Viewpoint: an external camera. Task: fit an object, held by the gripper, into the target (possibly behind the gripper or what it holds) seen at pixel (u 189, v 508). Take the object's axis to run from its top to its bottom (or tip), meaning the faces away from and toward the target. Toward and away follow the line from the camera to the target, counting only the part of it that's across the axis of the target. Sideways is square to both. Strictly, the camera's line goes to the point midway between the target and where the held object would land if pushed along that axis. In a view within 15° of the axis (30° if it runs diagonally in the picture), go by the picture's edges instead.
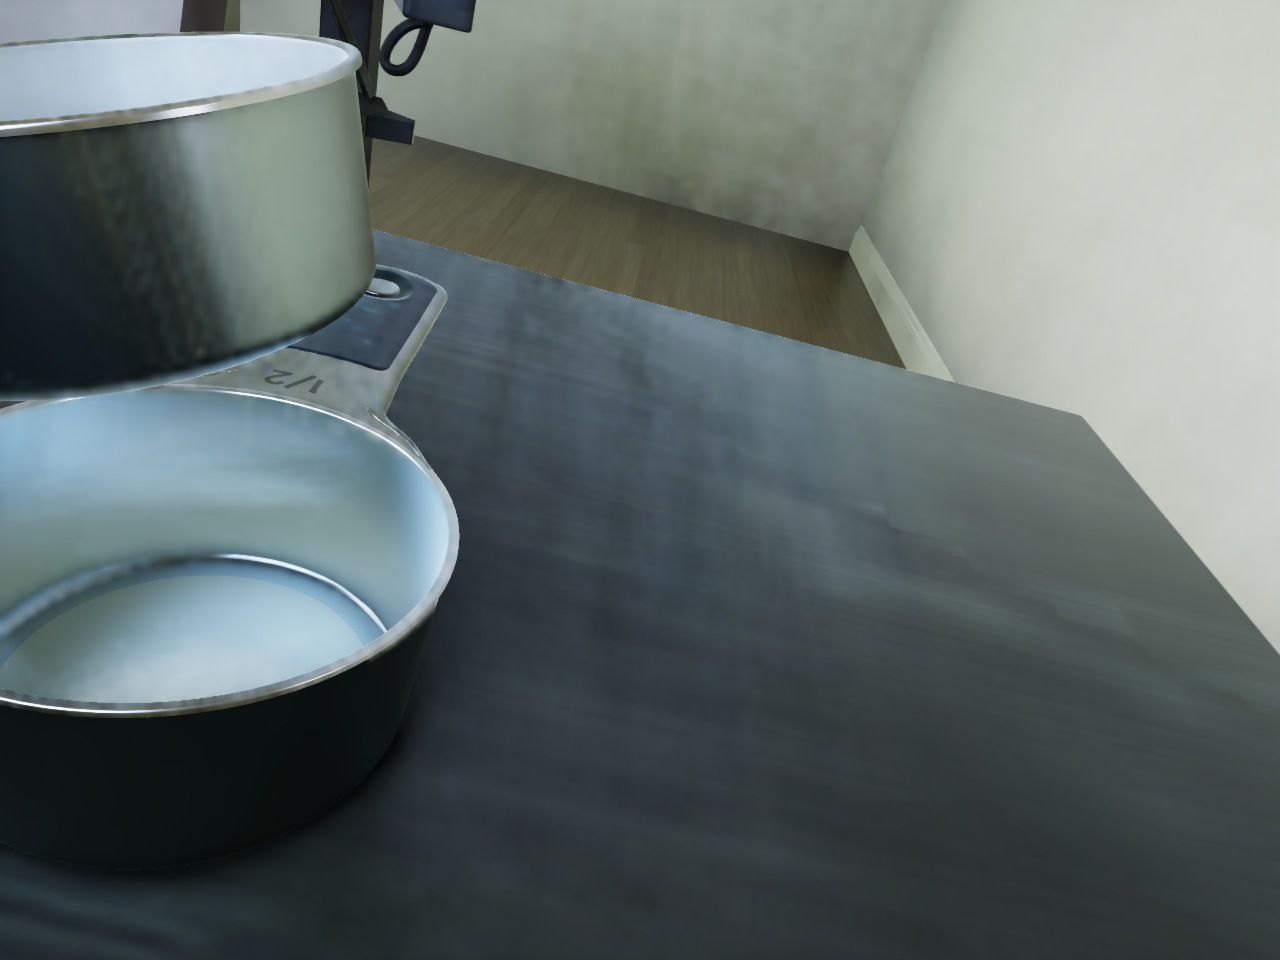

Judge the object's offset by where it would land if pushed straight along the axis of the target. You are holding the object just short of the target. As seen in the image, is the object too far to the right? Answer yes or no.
No
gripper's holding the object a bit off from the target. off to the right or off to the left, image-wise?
to the left
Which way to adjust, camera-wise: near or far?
Near.
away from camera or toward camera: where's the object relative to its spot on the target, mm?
away from camera, 3 mm
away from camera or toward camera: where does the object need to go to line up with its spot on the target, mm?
toward camera, 3 mm
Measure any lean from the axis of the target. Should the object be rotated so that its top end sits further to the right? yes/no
yes
